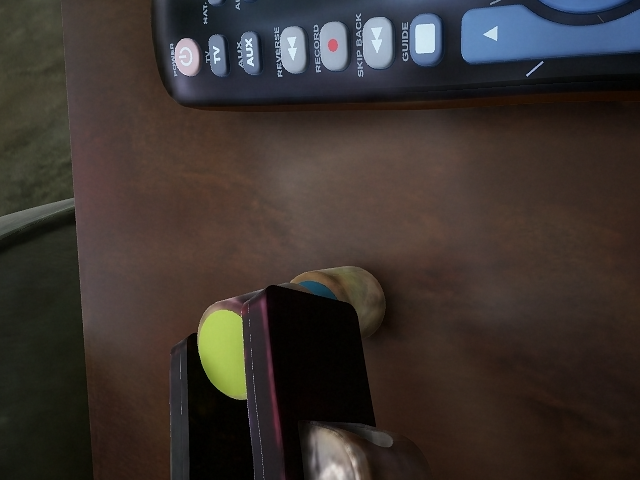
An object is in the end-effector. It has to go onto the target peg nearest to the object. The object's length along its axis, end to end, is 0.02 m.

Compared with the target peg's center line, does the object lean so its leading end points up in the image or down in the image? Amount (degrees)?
up, 3°
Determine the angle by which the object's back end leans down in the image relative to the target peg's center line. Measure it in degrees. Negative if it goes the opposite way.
3
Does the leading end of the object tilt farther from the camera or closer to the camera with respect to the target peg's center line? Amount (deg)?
closer, 9°
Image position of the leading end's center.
(297, 325)
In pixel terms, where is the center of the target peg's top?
(312, 313)
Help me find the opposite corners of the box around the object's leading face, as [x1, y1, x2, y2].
[264, 281, 333, 369]
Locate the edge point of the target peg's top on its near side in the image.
(347, 303)
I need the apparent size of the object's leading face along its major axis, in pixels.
90 px
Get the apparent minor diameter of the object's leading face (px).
64 px
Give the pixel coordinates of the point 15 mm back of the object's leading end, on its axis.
(245, 345)
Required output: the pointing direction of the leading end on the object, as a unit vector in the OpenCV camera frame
[0.62, -0.13, 0.77]
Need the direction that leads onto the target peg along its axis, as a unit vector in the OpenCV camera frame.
[0.51, -0.03, 0.86]
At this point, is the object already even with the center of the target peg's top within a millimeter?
no
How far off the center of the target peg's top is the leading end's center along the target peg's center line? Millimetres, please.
7 mm
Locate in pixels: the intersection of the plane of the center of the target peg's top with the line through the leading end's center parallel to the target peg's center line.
(313, 320)
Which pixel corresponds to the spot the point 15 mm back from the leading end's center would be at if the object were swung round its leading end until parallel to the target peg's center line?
(252, 338)
